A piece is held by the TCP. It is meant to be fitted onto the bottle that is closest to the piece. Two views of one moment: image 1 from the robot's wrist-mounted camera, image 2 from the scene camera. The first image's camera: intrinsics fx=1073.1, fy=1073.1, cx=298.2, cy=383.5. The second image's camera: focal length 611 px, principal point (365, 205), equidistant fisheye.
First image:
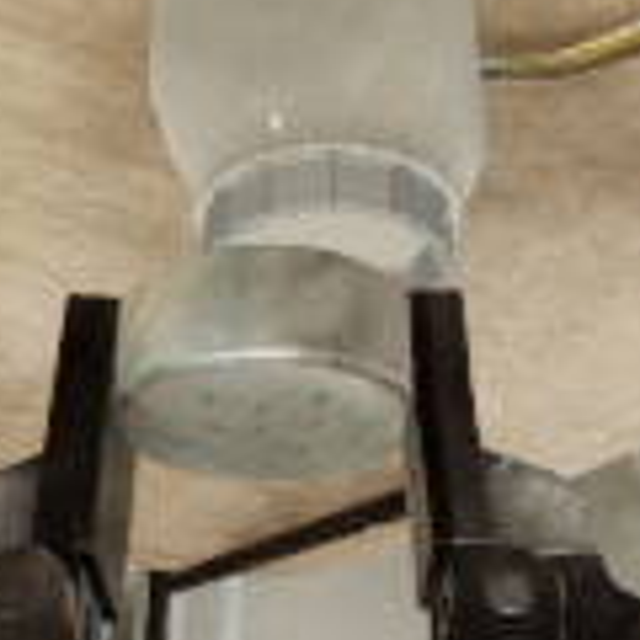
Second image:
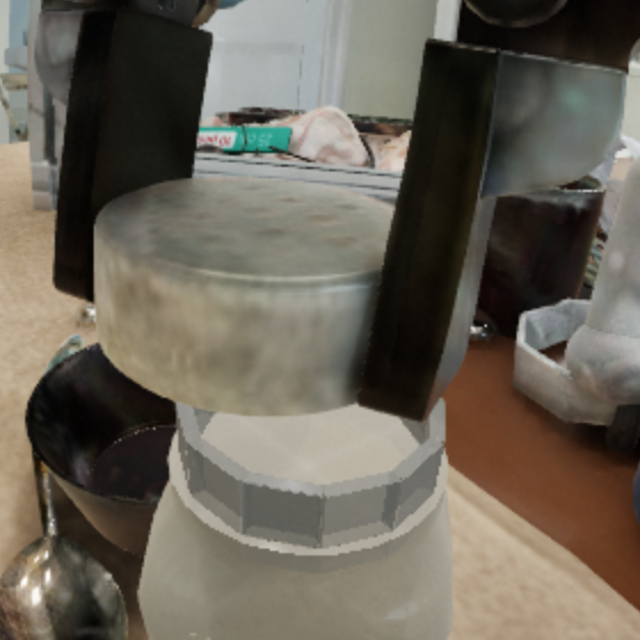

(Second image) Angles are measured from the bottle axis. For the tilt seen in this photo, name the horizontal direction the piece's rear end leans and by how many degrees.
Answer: Right, 2°
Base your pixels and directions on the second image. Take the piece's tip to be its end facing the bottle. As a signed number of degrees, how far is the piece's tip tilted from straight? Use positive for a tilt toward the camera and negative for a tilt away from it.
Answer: +2°
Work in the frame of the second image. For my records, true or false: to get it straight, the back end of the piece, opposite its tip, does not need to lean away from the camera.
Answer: True
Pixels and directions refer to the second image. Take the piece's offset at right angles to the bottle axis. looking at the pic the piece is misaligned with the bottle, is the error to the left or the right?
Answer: to the left
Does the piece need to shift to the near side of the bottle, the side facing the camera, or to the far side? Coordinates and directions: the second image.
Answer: near
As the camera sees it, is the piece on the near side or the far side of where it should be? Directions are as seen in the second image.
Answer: the far side
